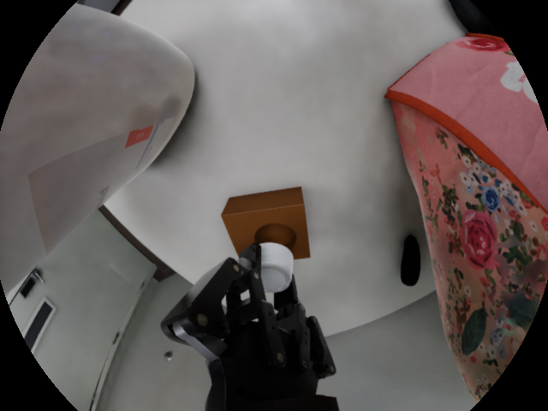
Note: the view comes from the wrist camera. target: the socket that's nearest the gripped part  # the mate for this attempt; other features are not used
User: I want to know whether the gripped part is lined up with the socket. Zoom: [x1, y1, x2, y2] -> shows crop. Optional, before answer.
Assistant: [220, 190, 320, 290]
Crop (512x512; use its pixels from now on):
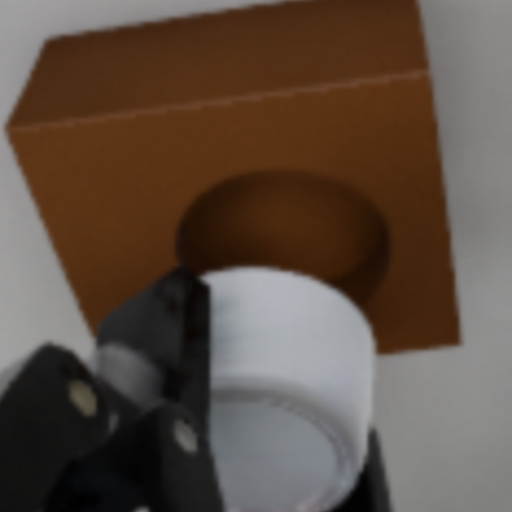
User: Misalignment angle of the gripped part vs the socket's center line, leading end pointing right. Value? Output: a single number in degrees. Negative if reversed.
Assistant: 2
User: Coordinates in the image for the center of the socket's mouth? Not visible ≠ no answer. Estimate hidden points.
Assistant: [284, 255]
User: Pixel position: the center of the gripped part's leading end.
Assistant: [258, 351]
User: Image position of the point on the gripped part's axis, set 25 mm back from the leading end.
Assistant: [246, 457]
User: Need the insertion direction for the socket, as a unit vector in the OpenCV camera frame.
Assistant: [0.05, -0.53, 0.85]
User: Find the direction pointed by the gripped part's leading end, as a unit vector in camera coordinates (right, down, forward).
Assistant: [0.07, -0.53, 0.84]
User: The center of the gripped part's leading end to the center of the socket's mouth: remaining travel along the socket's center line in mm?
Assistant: 27.9 mm
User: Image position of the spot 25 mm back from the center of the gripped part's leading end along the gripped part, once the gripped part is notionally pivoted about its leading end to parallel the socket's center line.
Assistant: [250, 456]
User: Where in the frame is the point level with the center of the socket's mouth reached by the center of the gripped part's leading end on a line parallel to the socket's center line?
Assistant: [266, 254]
